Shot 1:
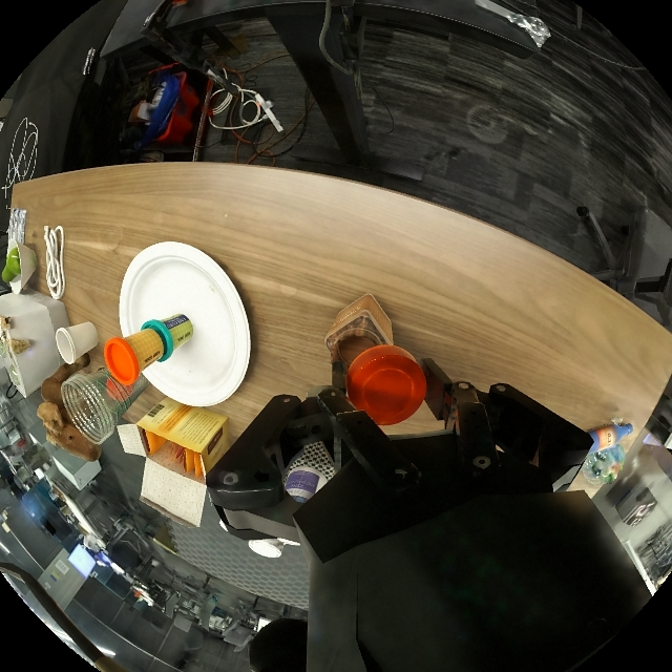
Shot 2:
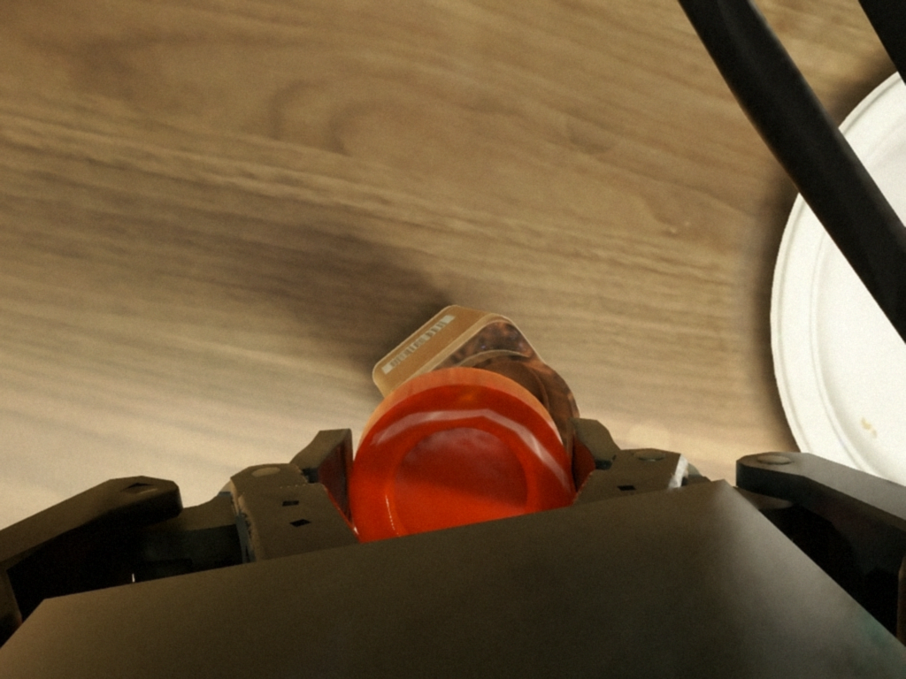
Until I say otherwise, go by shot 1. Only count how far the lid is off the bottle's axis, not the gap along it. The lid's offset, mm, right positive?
18.6 mm
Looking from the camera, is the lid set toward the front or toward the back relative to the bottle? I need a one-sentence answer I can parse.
It is set toward the front.
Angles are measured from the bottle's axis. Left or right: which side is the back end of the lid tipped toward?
Right
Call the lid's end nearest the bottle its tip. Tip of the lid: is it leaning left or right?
Left.
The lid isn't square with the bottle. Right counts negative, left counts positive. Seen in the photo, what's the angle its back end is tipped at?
-9°
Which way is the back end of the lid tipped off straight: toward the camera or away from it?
The back end is tipped toward the camera.
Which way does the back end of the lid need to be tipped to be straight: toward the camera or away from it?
The back end needs to be tipped away from the camera.
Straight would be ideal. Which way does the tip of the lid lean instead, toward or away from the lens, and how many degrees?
Away from the lens, 4°
